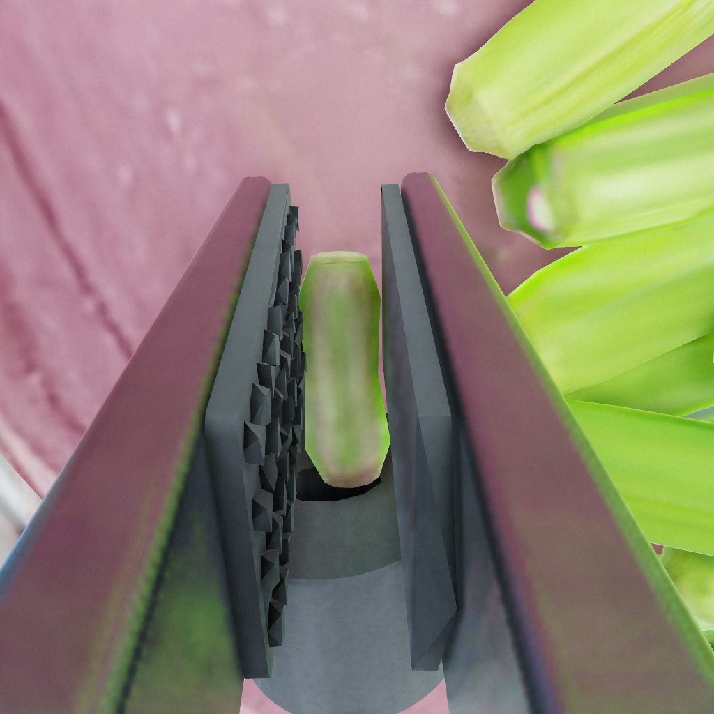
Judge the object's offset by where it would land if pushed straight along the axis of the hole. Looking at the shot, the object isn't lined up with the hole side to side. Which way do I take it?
Left
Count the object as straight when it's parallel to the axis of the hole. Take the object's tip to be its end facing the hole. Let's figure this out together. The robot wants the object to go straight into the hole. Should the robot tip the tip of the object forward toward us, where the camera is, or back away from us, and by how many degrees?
Back away from us, 6.1 degrees.
